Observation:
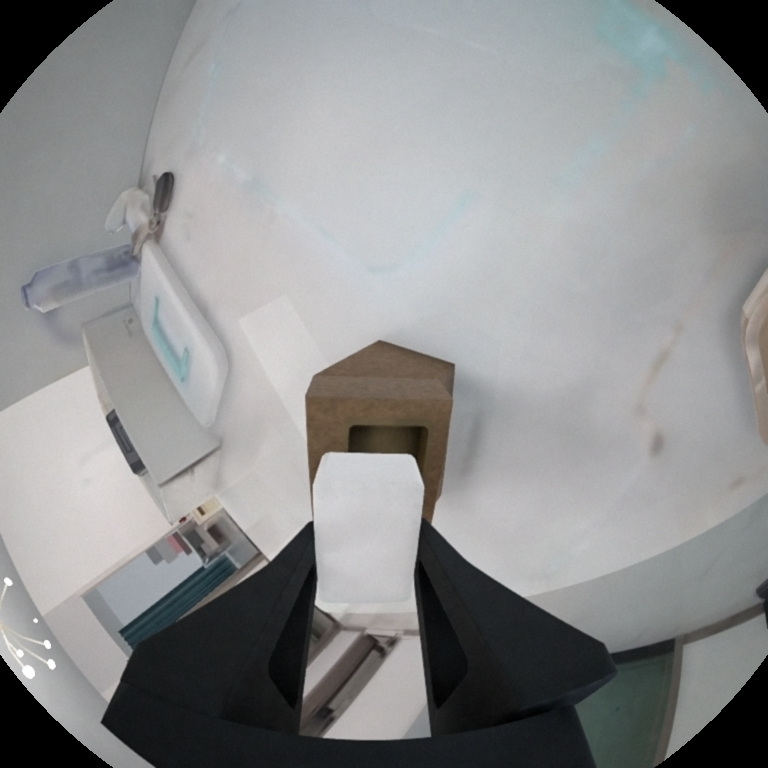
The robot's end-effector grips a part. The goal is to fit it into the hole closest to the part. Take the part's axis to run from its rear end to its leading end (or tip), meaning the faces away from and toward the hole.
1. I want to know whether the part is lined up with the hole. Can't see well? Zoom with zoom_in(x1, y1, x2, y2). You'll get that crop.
zoom_in(260, 320, 550, 610)
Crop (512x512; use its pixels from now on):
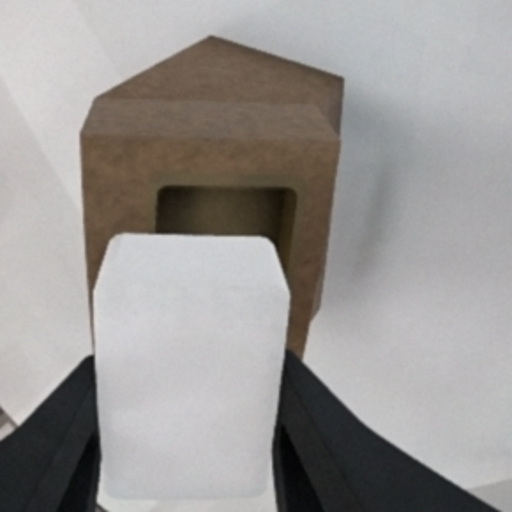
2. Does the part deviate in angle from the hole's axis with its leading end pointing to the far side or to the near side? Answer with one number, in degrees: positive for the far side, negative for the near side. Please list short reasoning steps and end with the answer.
If it were straight, the part would be seen about 43° from end-on
It's seen about 34° from end-on
Its rear end leans 43 - 34 = 9° to the near side, so its leading end points to the far side
Final answer: +9
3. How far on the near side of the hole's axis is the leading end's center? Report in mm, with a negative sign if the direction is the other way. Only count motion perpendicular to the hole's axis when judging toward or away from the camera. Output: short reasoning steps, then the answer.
Leading end at (186, 345), hole at (219, 279)
Gap along the axis ≈ 31.4 mm
Pushed straight in, it lands at (183, 264)
Its miss has a component of 18.0 px to the near side
Scale that way ≈ 3.04 px/mm
Offset = 18.0 / 3.04 = 5.9 mm
Final answer: +5.9
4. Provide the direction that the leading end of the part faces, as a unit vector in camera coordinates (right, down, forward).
[-0.05, -0.18, 0.98]
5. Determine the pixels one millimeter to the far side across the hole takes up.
3.0
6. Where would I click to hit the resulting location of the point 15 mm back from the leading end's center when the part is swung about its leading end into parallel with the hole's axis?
(188, 396)
